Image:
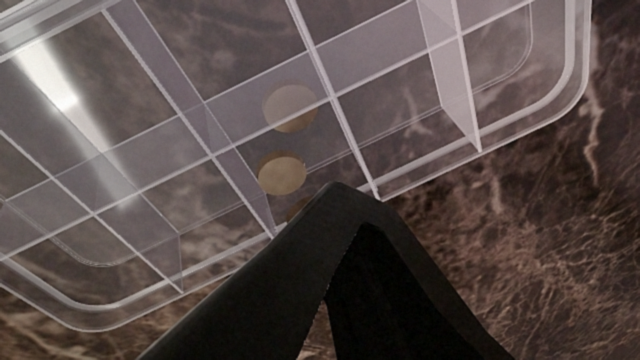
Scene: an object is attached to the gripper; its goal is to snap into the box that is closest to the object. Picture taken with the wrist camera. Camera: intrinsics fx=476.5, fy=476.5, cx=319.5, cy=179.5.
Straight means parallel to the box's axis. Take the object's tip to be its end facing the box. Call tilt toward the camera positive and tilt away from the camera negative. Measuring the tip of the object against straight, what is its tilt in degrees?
+4°
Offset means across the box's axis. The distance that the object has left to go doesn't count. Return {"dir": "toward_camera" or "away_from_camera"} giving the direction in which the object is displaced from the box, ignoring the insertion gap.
{"dir": "away_from_camera"}
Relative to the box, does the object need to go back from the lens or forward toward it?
Forward toward the lens, 6.0 mm.
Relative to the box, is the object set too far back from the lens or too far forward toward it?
Too far back from the lens, 6.0 mm.
